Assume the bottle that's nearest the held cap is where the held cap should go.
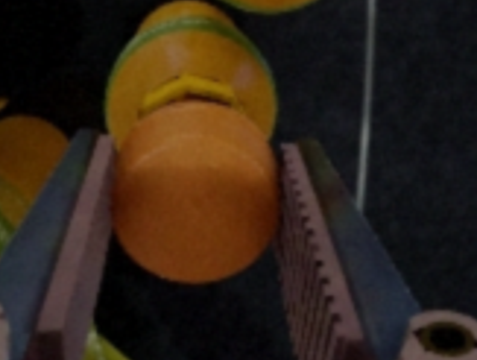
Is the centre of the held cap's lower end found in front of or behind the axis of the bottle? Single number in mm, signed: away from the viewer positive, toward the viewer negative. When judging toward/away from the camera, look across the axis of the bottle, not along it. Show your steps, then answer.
Leading end at [194, 177], bottle at [193, 146]
Gap along the axis ≈ 9.0 mm
Pushed straight on, it lands at [194, 164]
Its miss has a component of 18.2 px away from the viewer
Scale that way ≈ 4.47 px/mm
Offset = 18.2 / 4.47 = 4.1 mm
Answer: +4.1
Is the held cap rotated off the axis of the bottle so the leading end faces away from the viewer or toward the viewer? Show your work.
If it were straight, the held cap would be seen about 18° from end-on
It's seen about 23° from end-on
Its back end leans 23 - 18 = 5° away from the viewer, so its leading end points toward the viewer
Answer: Toward
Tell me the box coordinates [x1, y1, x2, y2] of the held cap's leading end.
[114, 101, 275, 246]
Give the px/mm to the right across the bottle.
4.8
